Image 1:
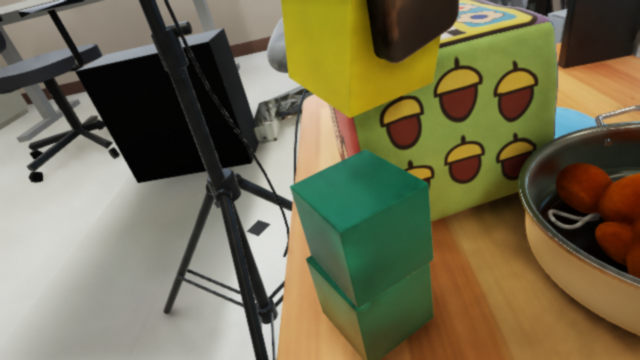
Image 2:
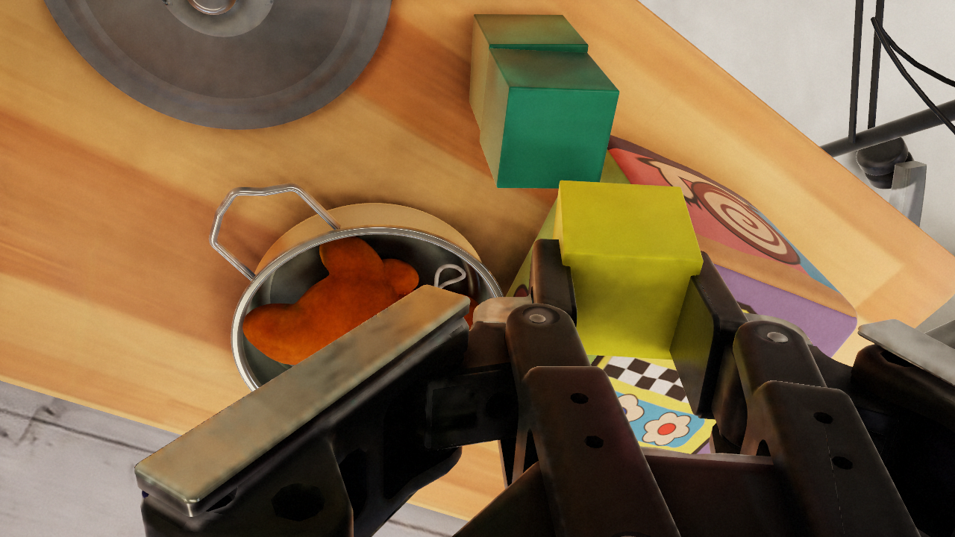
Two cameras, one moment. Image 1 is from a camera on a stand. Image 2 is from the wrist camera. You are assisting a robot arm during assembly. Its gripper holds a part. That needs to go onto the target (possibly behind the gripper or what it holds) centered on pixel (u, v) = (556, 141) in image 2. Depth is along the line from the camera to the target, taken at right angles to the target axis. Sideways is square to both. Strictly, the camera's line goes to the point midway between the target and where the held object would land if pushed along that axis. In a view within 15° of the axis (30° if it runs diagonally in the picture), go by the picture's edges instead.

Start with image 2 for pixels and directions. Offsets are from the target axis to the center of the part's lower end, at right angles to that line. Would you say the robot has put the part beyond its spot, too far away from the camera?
Yes
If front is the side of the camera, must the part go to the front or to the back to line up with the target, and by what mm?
To the front, 16.4 mm.
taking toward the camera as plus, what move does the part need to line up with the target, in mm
+16.4 mm
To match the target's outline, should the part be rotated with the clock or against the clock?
with
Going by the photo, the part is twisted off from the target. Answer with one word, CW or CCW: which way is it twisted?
CCW
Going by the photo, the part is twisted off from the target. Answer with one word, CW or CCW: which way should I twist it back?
CW
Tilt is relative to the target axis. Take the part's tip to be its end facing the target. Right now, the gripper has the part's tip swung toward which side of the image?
Right
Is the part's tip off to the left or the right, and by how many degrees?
The right, 12°
